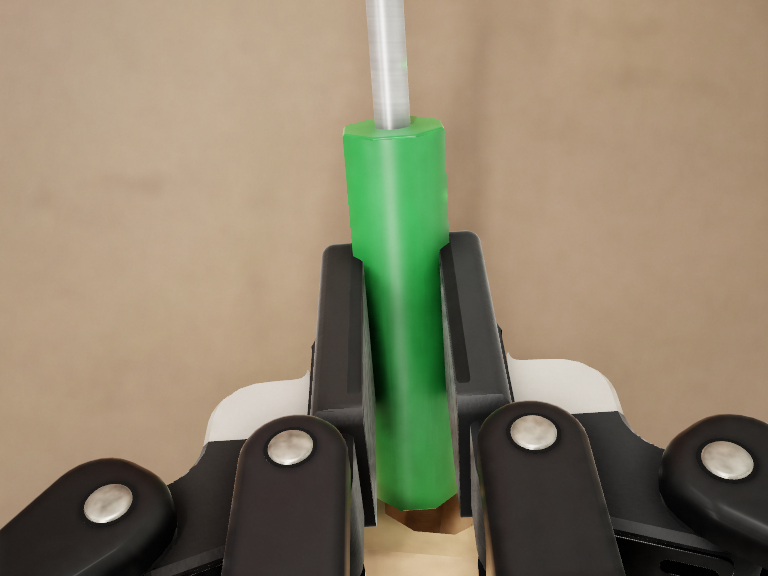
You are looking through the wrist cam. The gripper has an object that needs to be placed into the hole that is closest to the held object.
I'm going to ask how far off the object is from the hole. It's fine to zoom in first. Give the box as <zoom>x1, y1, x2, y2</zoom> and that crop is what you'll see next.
<zoom>280, 106, 750, 576</zoom>
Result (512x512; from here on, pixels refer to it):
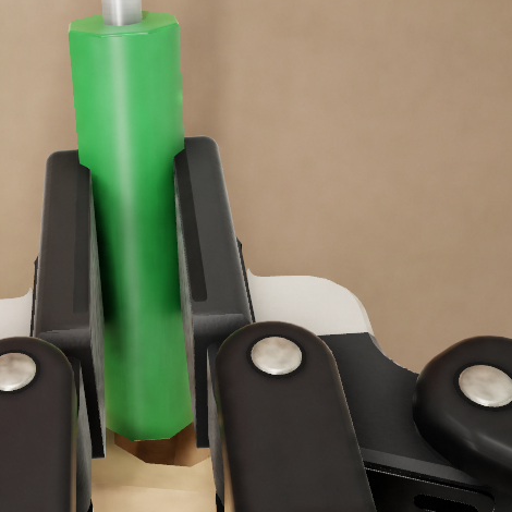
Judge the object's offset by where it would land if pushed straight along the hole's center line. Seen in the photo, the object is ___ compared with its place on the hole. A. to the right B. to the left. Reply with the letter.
B
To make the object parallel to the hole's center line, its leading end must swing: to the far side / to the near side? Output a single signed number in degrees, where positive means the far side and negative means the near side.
-8.2
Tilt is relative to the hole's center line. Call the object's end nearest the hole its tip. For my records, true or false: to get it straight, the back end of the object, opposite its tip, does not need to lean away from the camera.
False
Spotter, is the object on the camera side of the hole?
No
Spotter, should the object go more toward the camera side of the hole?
Yes
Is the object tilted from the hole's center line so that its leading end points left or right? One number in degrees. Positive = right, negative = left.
9.3
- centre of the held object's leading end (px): (148, 413)
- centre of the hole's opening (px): (164, 437)
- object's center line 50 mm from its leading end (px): (127, 97)
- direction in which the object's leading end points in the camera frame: [0.07, 0.92, 0.38]
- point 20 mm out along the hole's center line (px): (181, 314)
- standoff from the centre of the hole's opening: 2.2 mm
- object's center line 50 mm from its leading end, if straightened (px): (191, 88)
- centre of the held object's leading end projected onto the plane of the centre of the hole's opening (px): (146, 426)
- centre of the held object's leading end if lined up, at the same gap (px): (166, 424)
